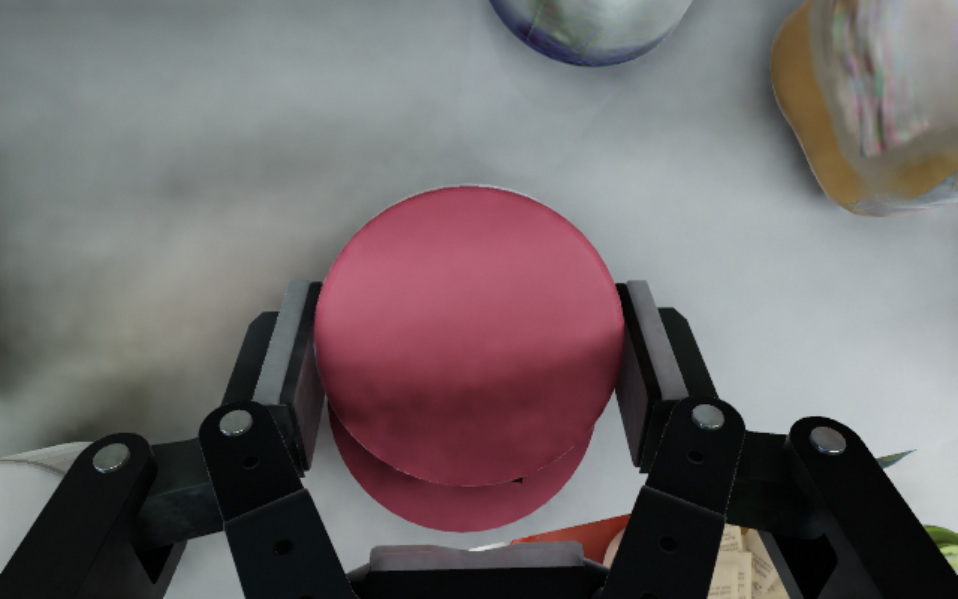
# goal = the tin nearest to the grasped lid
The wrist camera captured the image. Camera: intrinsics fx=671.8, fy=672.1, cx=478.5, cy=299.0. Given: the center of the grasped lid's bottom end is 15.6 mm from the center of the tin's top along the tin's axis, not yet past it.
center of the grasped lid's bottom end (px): [469, 334]
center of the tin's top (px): [466, 391]
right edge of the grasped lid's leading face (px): [617, 339]
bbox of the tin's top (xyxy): [327, 257, 598, 532]
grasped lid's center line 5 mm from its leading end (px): [469, 340]
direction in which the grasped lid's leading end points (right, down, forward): [-0.02, -0.22, 0.98]
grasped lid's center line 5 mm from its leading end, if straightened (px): [471, 332]
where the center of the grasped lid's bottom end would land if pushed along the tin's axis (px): [463, 339]
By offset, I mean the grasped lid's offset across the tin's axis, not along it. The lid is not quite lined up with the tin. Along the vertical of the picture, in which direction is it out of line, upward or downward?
Upward
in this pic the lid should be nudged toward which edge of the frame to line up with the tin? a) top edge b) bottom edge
b
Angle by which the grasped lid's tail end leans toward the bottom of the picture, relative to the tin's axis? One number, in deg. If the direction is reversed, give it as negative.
20
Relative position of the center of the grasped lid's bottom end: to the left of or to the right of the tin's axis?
left
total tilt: 20°
